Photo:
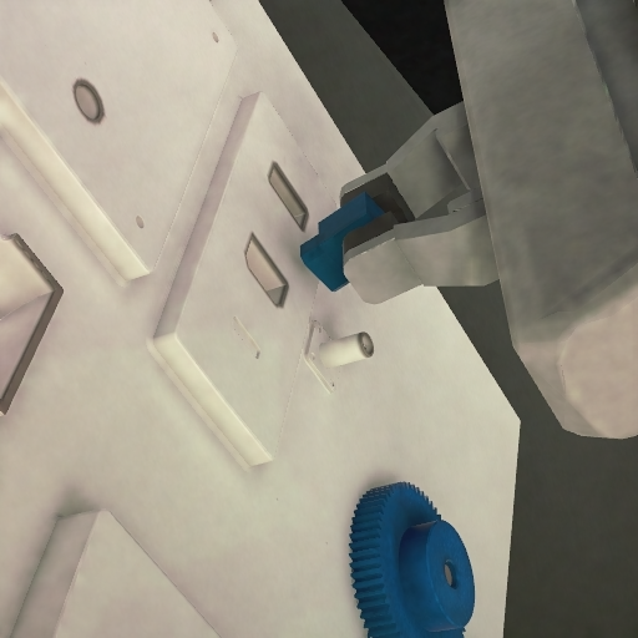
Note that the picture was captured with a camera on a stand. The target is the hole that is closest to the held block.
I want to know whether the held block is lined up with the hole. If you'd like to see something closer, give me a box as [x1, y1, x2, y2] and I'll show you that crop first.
[230, 160, 390, 320]
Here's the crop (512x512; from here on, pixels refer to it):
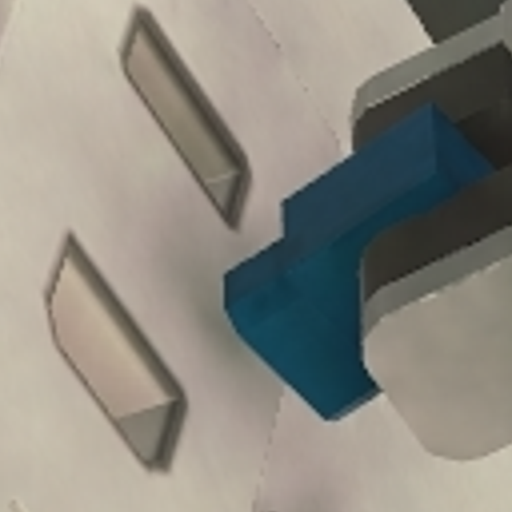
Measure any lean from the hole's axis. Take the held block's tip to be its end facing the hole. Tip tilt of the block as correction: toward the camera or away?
As correction, the tip should be tilted 3.7° away from the camera.
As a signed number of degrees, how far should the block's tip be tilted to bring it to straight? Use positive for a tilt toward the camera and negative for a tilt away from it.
-3.7°
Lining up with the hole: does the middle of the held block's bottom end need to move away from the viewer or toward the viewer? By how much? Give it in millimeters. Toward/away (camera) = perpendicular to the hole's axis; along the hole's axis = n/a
toward, 11.0 mm
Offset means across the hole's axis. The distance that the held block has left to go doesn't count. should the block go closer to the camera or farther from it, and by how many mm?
closer to the camera, 11.0 mm
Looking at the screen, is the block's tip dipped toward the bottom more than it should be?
Yes
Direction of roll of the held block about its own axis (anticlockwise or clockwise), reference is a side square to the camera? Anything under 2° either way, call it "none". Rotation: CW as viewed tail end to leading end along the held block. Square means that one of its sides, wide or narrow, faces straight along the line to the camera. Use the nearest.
anticlockwise
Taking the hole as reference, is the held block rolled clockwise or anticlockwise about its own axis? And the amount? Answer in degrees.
anticlockwise, 1.4°
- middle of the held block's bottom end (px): [280, 354]
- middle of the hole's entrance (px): [115, 361]
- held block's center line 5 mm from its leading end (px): [322, 326]
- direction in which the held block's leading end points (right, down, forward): [-0.78, 0.50, 0.38]
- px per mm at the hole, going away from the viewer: 5.0
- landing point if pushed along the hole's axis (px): [180, 387]
